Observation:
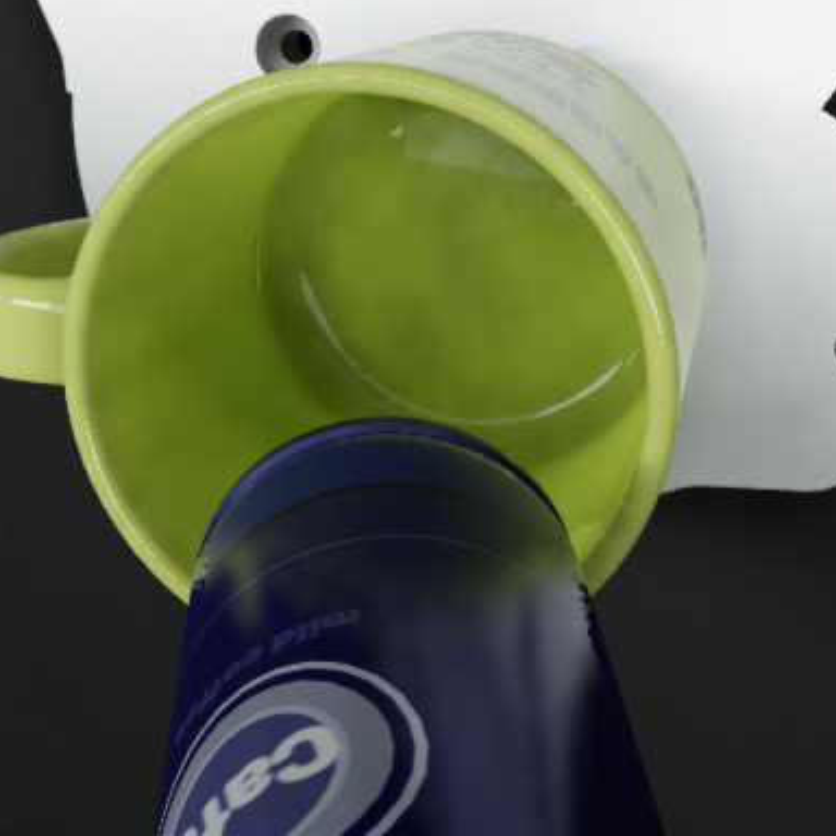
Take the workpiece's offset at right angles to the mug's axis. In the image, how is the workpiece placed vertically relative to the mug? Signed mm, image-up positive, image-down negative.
-24 mm

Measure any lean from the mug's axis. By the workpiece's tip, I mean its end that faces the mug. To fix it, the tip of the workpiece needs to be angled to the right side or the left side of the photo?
It needs to be angled to the right side.

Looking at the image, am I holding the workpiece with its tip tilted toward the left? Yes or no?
Yes

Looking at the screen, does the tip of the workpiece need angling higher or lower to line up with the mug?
Lower

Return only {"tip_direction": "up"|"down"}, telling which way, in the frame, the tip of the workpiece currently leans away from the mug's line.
{"tip_direction": "up"}

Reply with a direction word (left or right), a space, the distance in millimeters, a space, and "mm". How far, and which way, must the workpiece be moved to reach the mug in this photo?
left 8 mm

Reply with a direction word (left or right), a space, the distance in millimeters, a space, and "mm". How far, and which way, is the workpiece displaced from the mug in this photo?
right 8 mm
